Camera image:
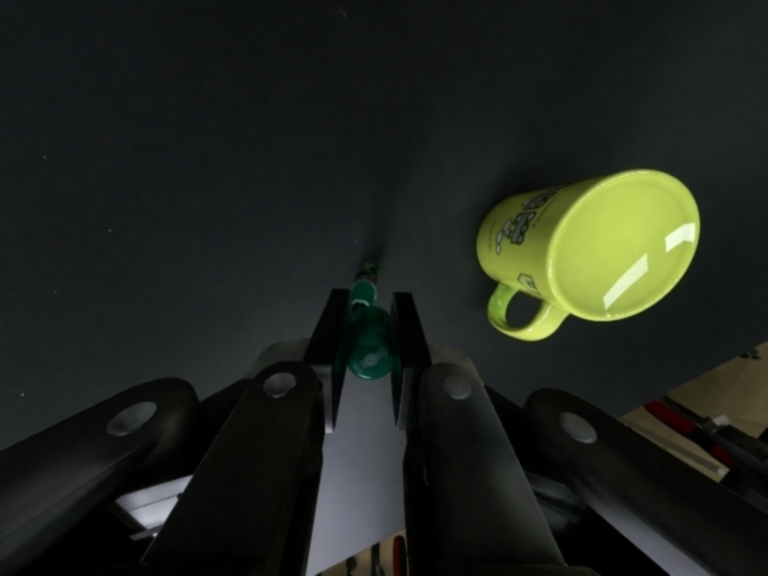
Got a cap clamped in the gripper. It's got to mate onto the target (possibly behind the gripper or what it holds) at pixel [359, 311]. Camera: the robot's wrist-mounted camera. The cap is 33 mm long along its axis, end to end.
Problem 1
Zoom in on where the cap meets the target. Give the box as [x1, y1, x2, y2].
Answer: [310, 270, 440, 400]
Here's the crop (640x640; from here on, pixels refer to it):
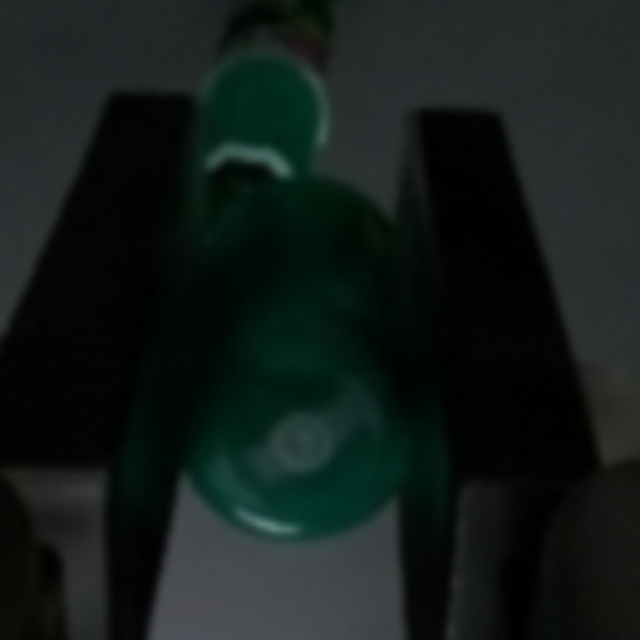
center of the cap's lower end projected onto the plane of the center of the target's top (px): (309, 210)
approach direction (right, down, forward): [-0.02, -0.26, 0.97]
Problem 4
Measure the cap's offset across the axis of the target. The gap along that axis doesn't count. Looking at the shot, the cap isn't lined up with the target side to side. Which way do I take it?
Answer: Left
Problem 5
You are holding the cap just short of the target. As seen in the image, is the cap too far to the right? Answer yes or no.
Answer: Yes
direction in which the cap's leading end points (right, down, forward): [-0.05, -0.13, 0.99]
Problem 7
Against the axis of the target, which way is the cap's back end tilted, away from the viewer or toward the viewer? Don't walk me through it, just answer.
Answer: toward
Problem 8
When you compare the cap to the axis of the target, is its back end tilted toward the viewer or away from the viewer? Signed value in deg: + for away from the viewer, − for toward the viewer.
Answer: -8
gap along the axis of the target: 14.2 mm
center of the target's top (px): (241, 205)
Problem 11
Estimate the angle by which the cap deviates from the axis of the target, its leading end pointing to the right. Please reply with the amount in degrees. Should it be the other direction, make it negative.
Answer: 0
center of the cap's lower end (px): (304, 270)
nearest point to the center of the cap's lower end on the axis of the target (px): (227, 264)
